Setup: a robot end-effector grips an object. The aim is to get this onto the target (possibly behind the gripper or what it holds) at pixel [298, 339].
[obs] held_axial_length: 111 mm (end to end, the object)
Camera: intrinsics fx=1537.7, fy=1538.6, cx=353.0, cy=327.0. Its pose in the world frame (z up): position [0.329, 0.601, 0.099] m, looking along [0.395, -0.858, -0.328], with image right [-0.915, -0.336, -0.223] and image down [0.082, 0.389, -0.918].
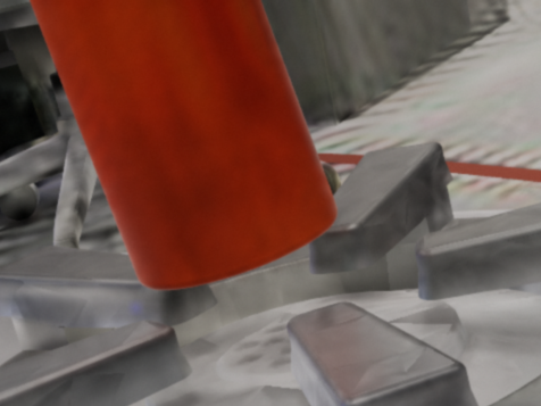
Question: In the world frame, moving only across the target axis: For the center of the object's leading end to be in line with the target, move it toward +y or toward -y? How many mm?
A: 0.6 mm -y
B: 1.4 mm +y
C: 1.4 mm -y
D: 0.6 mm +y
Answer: C

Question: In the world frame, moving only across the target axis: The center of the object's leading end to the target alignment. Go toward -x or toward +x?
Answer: -x

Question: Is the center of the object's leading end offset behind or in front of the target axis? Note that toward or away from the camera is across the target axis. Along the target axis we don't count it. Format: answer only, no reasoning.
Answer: Behind

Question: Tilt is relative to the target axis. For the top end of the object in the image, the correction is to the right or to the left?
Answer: right

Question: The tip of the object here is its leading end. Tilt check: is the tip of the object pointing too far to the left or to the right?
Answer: right

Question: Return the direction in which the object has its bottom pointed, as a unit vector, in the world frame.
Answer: [-0.10, 0.00, -1.00]

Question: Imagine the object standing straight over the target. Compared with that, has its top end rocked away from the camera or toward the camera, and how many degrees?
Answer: Away from the camera, 3 degrees.

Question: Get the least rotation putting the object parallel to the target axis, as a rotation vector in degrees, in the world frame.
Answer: [0, -6, 0]

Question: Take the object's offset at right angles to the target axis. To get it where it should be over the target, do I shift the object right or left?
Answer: right

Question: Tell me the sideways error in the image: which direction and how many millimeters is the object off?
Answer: Left, 5.7 mm

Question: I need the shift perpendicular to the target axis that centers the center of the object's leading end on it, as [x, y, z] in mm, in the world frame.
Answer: [-5.7, -1.4, 0.0]
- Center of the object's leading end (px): (240, 250)
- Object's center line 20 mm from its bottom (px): (200, 139)
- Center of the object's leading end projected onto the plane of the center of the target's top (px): (265, 345)
